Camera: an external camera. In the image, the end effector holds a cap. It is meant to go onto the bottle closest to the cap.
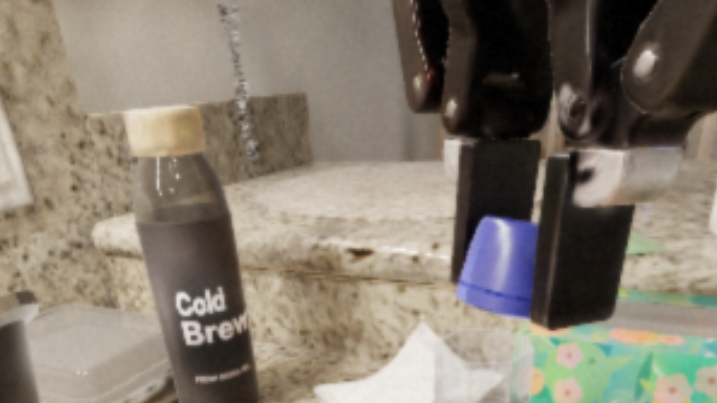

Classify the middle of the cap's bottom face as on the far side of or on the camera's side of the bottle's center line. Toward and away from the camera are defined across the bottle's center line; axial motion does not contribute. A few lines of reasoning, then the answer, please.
Lower end at (513, 308), bottle at (482, 345)
Gap along the axis ≈ 5.4 mm
Pushed straight on, it lands at (511, 327)
Its miss has a component of 18.1 px away from the camera
Scale that way ≈ 1.43 px/mm
Offset = 18.1 / 1.43 = 12.7 mm
=> far side
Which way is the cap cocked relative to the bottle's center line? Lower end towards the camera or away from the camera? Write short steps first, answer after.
If it were straight, the cap would be seen about 71° from end-on
It's seen about 81° from end-on
Its tail end leans 81 - 71 = 10° away from the camera, so its lower end points towards the camera
=> towards
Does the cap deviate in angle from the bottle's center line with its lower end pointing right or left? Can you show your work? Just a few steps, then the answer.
Lower end at (513, 308)
20 mm back along its center line: (533, 230)
If it were straight, that would be at (519, 231)
The difference has a component of 14.1 px right
At about 4.09 px/mm, that's 14.1 / 4.09 = 3.4 mm
Its tail end leans asin(3.4 / 20) = 10° that way, so its lower end points left
=> left
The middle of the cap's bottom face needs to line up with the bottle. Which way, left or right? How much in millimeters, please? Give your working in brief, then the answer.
Lower end at (513, 308), bottle at (482, 345)
Gap along the axis ≈ 5.4 mm
Pushed straight on, it lands at (511, 327)
Its miss has a component of 27.7 px right
Scale that way ≈ 3.85 px/mm
Offset = 27.7 / 3.85 = 7.2 mm
=> left, 7.2 mm
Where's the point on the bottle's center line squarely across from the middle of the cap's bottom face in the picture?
(484, 325)
